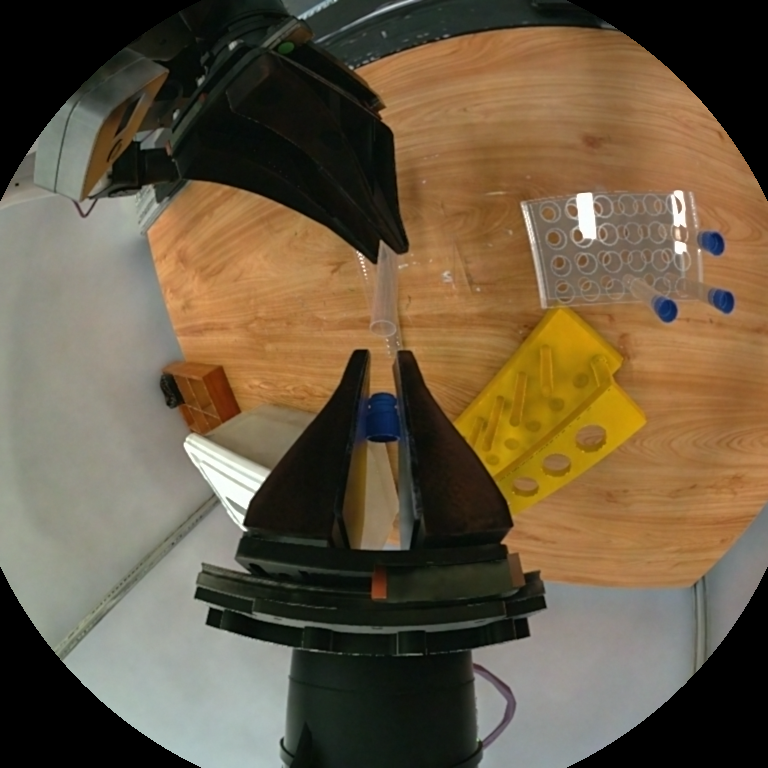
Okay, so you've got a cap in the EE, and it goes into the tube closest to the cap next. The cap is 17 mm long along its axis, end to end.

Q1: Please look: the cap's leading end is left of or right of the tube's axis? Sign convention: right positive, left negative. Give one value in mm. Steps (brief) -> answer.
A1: Leading end at (382, 396), tube at (383, 329)
Gap along the axis ≈ 35.2 mm
Pushed straight in, it lands at (387, 323)
Its miss has a component of 4.3 px right
Scale that way ≈ 2.23 px/mm
Offset = 4.3 / 2.23 = 1.9 mm
So: 1.9
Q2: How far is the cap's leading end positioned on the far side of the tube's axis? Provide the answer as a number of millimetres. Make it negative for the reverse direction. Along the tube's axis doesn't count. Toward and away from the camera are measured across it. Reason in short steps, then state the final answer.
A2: Leading end at (382, 396), tube at (383, 329)
Gap along the axis ≈ 35.2 mm
Pushed straight in, it lands at (387, 323)
Its miss has a component of 5.9 px closer to the camera
Scale that way ≈ 1.32 px/mm
Offset = 5.9 / 1.32 = 4.5 mm
So: -4.5
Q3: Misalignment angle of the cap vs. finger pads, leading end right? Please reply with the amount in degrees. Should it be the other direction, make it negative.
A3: 0
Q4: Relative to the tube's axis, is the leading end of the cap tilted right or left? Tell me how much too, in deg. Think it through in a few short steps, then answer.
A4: Leading end at (382, 396)
10 mm back along its center line: (382, 421)
If it were straight, that would be at (380, 421)
The difference has a component of 1.8 px right
At about 2.69 px/mm, that's 1.8 / 2.69 = 0.7 mm
Its tail end leans asin(0.7 / 10) = 4° that way, so its leading end points left
So: Left, 4°
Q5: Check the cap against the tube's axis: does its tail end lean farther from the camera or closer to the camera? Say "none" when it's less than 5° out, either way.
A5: none
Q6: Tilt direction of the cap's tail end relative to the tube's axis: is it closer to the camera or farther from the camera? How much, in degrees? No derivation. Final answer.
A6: Farther, 1°
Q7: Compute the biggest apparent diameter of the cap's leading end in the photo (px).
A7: 28 px
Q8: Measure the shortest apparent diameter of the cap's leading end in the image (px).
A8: 11 px
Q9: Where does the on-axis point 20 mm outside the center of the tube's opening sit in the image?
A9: (380, 367)
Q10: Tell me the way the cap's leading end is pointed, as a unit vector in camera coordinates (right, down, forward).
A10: [-0.01, -0.91, 0.42]
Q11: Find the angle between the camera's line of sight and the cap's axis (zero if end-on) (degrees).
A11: 68°
